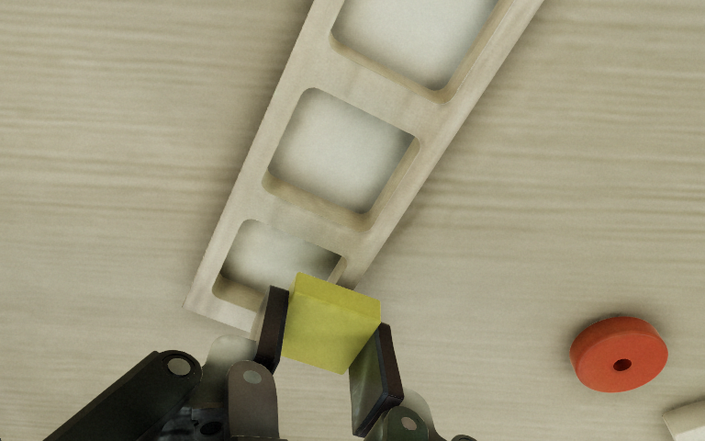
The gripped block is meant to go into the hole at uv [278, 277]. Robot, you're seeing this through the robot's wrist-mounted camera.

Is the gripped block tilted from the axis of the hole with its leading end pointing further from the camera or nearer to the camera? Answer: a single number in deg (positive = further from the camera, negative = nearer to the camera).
-3
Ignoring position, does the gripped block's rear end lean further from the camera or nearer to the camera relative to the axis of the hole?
further
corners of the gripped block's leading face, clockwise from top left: (297, 269), (381, 299), (344, 353), (267, 327)
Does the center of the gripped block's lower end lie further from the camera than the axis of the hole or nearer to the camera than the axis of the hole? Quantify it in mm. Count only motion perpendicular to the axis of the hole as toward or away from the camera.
further, 7 mm
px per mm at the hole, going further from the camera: 2.1
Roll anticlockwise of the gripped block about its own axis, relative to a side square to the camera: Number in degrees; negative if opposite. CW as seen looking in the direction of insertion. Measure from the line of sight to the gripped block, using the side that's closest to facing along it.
-18
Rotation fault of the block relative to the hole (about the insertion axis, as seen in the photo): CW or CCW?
CCW
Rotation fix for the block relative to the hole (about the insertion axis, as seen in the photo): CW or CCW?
CW
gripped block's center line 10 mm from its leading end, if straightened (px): (320, 334)
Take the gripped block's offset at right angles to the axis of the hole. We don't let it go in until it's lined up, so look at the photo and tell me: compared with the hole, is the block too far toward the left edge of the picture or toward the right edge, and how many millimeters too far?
Toward the right edge, 18 mm
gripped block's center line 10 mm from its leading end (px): (320, 335)
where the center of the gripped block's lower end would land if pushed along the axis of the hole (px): (324, 300)
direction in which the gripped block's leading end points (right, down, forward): [0.03, -0.58, 0.81]
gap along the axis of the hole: 8 mm
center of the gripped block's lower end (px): (322, 314)
